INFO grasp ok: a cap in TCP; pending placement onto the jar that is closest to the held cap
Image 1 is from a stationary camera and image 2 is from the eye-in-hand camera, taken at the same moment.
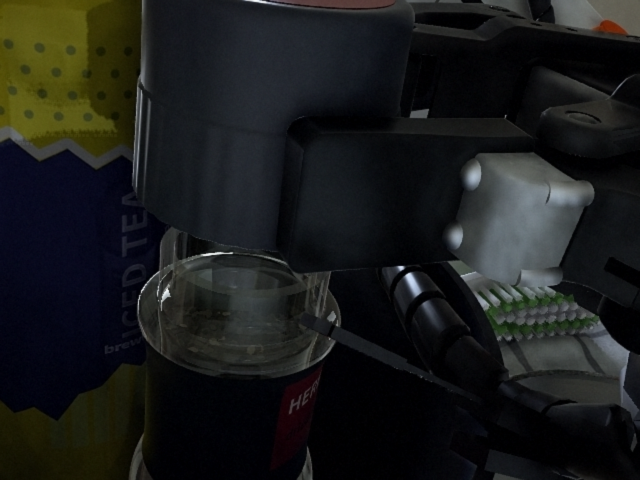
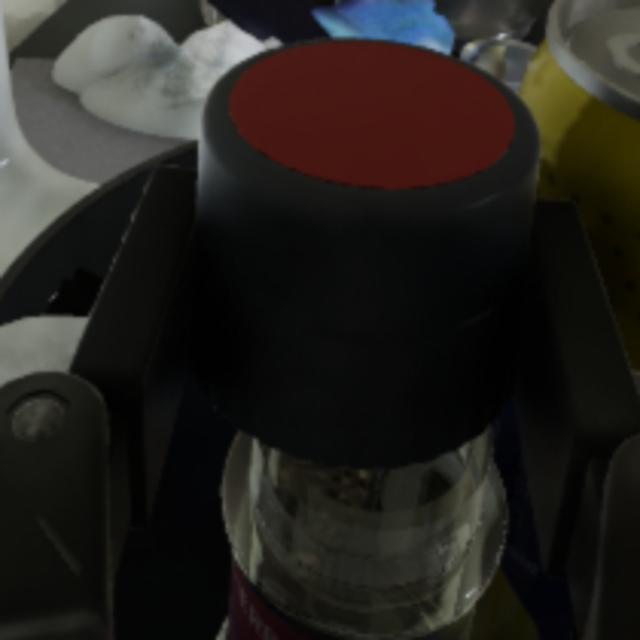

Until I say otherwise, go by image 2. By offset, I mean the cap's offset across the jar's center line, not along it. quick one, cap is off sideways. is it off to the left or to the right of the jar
to the left
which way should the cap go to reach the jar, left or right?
right
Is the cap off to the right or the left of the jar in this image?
The left
